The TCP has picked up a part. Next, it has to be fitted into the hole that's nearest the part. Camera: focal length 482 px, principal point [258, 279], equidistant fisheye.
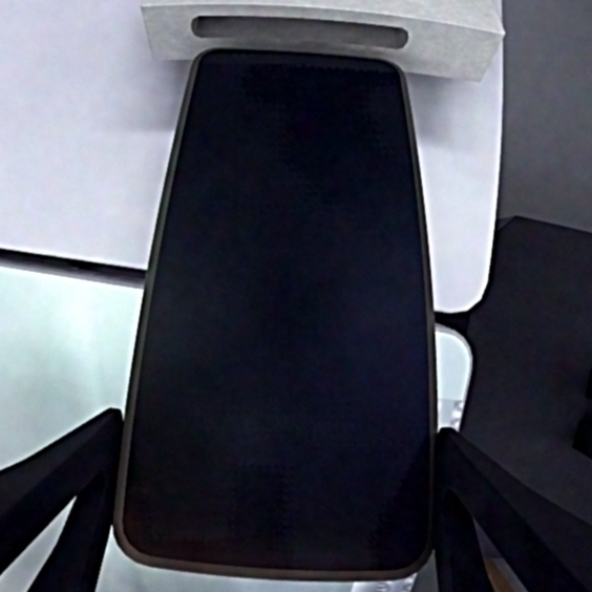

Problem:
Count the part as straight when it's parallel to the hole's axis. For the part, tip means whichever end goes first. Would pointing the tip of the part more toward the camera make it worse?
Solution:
No

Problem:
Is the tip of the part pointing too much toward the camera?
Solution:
No

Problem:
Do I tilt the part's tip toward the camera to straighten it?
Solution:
Yes.

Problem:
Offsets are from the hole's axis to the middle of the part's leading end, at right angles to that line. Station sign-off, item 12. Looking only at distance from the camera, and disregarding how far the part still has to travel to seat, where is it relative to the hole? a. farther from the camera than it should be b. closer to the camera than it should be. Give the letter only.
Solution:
a
